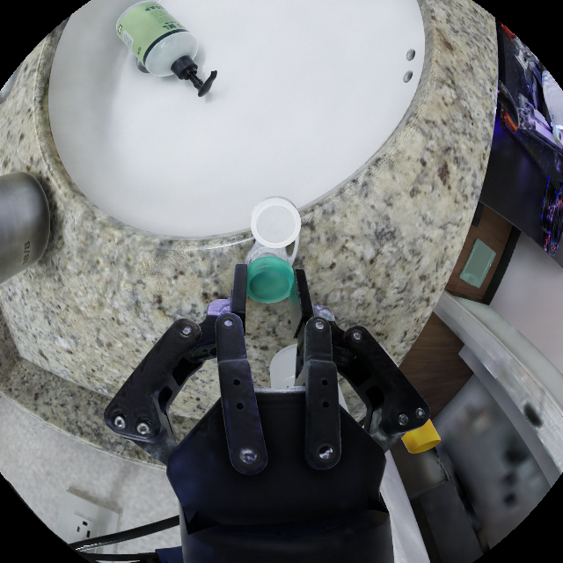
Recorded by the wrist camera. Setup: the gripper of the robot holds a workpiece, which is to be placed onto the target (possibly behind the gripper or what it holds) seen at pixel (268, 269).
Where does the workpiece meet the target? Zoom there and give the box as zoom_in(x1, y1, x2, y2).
zoom_in(230, 210, 330, 310)
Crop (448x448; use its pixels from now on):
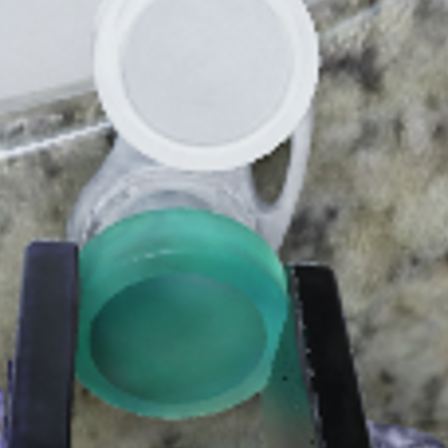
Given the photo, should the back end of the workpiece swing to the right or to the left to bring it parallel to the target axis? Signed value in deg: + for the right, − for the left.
1.9
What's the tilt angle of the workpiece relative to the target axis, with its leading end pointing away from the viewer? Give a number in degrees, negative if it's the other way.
-16.1
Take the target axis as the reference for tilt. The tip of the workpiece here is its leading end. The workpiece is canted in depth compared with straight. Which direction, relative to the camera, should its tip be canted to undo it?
Away from the camera
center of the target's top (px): (172, 265)
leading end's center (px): (175, 296)
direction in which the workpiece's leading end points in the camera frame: [-0.08, -0.68, 0.73]
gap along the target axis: 11 mm
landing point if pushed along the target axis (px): (172, 264)
